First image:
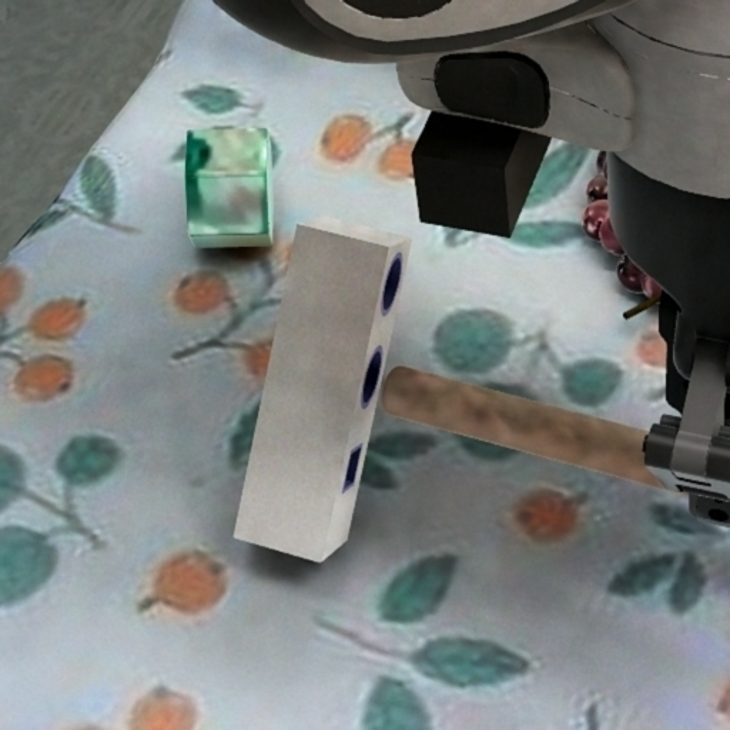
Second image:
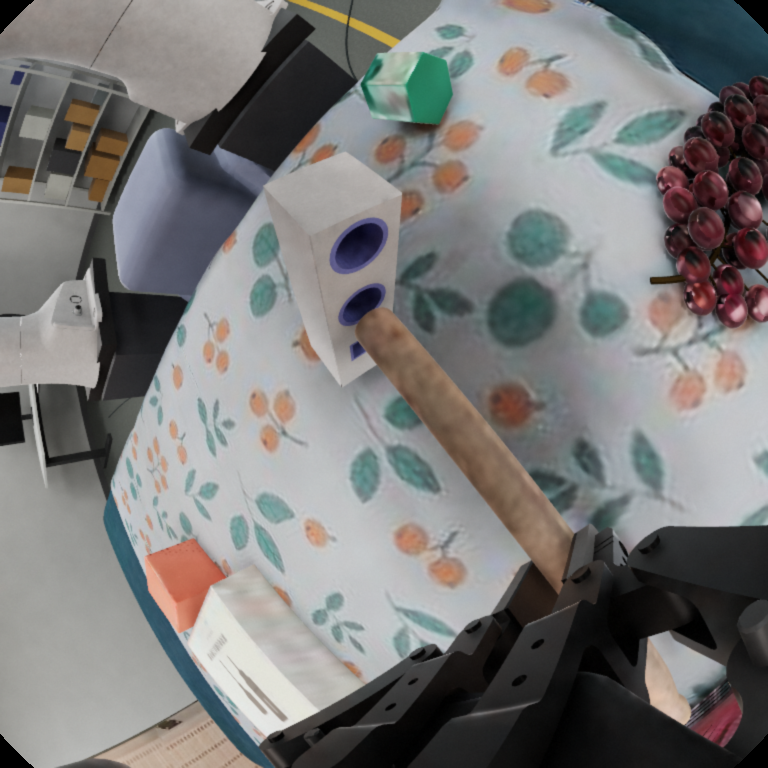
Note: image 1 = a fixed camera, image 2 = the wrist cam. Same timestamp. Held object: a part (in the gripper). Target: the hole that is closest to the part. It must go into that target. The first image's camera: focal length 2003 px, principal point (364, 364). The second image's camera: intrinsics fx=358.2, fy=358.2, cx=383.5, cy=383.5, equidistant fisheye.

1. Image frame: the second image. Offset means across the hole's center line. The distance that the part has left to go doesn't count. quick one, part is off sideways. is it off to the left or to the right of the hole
to the left
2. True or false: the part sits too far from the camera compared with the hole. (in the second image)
True
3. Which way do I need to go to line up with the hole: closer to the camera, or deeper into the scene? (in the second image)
Closer to the camera.
